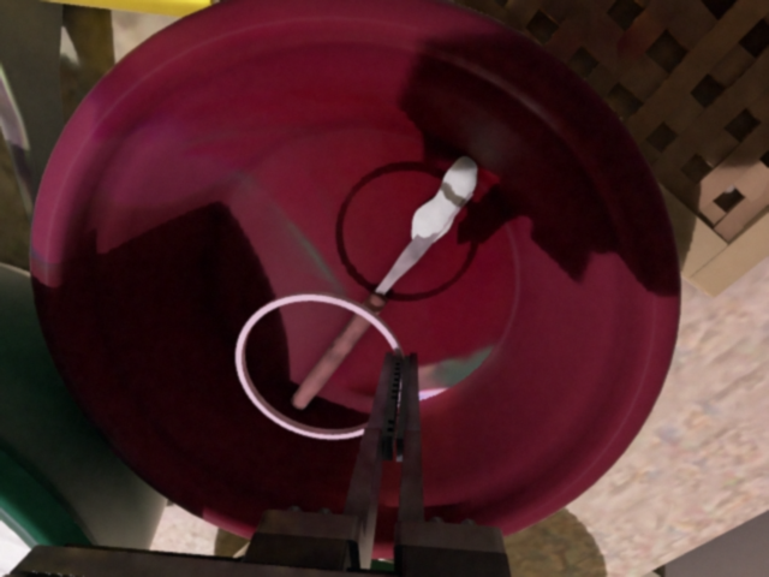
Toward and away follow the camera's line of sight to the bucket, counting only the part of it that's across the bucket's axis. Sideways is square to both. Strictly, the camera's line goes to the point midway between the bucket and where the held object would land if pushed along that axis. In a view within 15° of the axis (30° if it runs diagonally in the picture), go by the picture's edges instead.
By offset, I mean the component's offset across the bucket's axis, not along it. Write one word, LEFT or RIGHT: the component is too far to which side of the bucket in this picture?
LEFT
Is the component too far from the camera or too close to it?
Too far from the camera, by 3.9 mm.
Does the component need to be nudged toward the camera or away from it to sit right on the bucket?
Toward it
